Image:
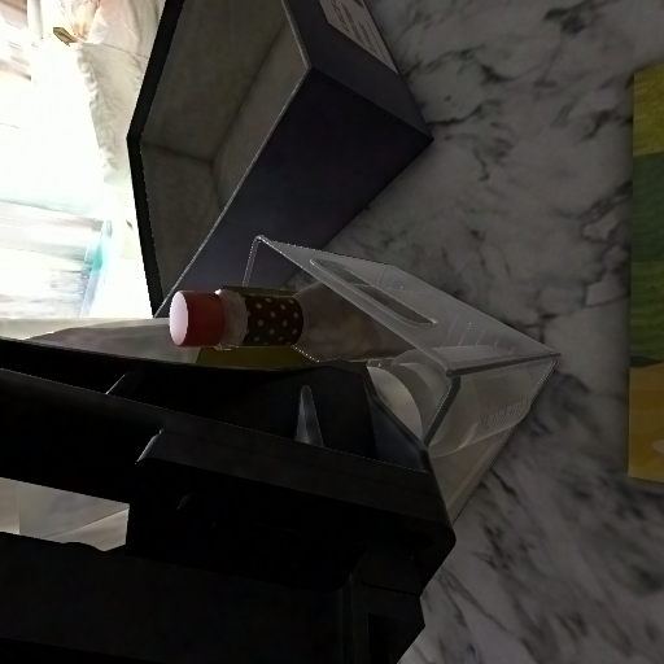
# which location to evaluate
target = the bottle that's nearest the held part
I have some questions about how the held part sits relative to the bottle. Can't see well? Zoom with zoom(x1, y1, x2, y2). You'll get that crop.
zoom(280, 310, 460, 490)
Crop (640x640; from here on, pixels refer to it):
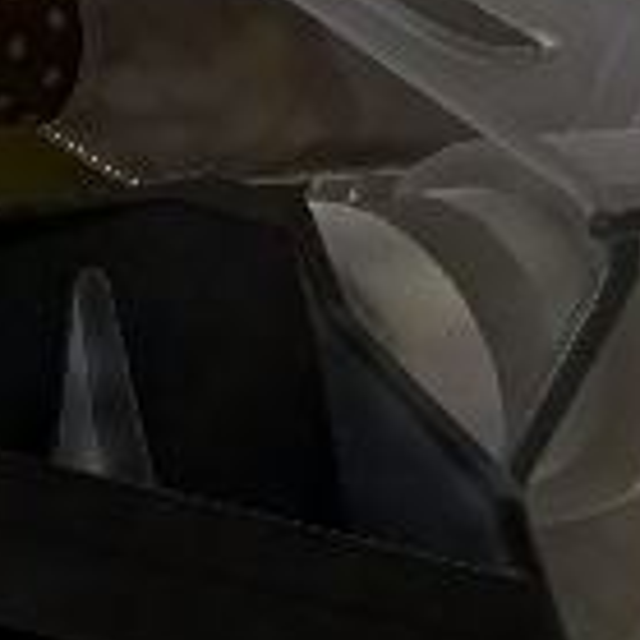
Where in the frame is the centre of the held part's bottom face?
(338, 392)
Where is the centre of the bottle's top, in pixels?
(416, 348)
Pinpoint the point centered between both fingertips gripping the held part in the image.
(185, 364)
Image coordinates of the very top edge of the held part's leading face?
(281, 205)
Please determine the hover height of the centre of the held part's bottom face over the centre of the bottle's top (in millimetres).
17.1 mm
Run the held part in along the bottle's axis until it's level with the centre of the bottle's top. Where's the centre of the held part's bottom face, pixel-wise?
(425, 369)
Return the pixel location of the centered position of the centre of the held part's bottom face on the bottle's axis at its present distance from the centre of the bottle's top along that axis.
(329, 368)
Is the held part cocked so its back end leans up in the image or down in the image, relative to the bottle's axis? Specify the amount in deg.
Down, 4°
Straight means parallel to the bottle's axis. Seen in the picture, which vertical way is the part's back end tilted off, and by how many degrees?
Down, 4°
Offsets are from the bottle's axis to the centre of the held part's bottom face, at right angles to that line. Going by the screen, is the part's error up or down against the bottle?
The error is down on the screen.
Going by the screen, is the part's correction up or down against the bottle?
The correction is up on the screen.
